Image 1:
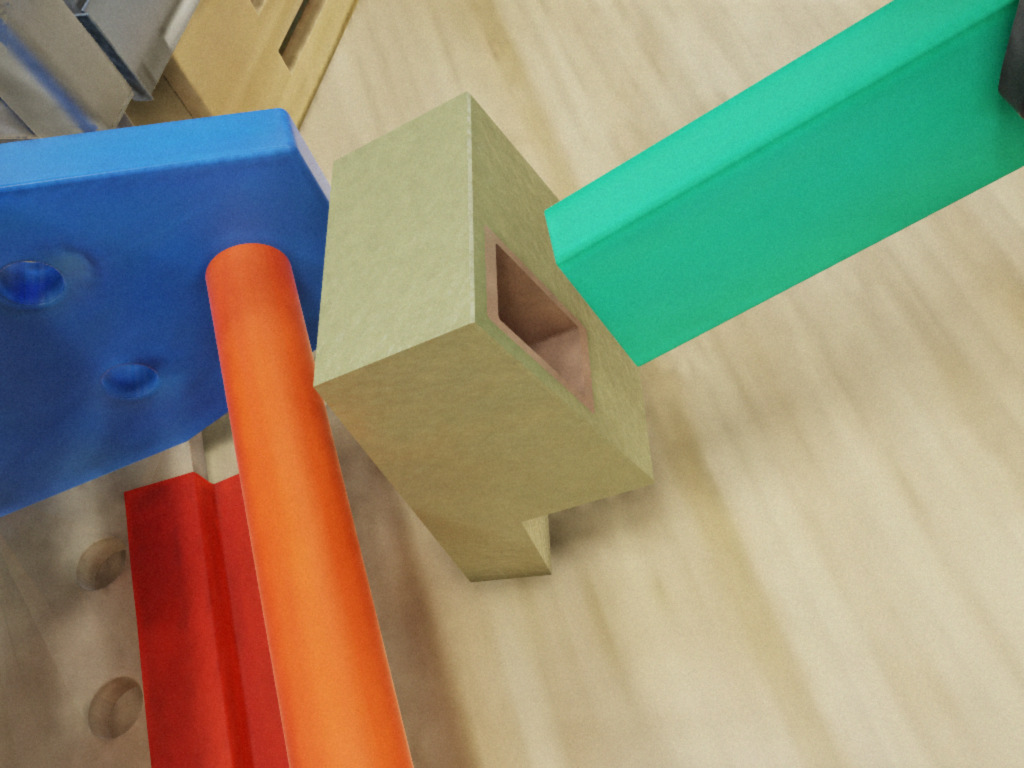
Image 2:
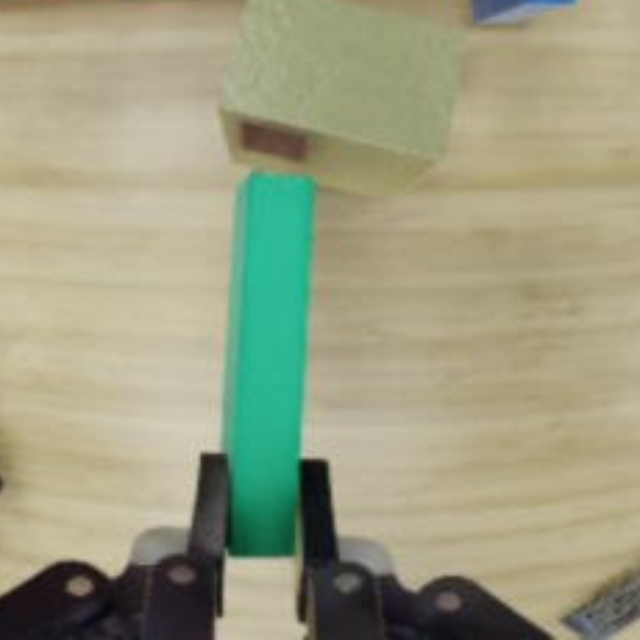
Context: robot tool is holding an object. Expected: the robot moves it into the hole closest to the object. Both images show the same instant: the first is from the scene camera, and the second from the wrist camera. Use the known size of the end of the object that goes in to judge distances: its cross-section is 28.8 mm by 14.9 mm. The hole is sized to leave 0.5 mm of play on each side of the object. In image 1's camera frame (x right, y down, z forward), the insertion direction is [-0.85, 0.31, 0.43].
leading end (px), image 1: (591, 291)
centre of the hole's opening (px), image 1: (542, 323)
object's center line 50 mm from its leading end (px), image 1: (870, 136)
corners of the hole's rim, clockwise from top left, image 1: (495, 242), (579, 327), (585, 398), (498, 318)
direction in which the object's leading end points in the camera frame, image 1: [-0.84, 0.45, 0.31]
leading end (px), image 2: (272, 183)
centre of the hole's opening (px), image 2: (272, 142)
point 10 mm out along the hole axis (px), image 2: (262, 181)
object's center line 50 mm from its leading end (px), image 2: (260, 386)
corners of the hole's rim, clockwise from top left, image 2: (239, 120), (307, 136), (300, 161), (243, 147)
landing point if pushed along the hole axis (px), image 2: (281, 144)
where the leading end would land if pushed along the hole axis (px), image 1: (540, 311)

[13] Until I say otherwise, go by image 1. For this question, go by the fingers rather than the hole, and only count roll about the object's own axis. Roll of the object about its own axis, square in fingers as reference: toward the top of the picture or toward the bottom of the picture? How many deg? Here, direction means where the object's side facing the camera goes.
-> up, 8°

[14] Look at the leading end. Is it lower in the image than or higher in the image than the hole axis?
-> higher

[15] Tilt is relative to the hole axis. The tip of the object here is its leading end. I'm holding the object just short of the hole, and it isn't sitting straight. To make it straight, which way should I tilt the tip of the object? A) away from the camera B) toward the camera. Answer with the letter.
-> A

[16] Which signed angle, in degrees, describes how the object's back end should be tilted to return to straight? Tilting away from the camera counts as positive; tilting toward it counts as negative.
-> -7°

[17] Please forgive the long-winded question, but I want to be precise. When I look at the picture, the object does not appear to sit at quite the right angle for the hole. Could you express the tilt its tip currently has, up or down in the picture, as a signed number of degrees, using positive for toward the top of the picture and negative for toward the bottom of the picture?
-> -7°

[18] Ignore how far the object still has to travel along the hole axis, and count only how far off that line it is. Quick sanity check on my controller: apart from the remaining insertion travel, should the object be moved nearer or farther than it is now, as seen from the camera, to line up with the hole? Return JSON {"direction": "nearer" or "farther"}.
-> {"direction": "nearer"}

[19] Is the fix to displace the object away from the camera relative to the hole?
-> No

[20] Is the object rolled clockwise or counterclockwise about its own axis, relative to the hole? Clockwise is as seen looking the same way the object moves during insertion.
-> clockwise

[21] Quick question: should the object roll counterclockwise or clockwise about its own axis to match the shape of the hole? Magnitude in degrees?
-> counterclockwise, 9°
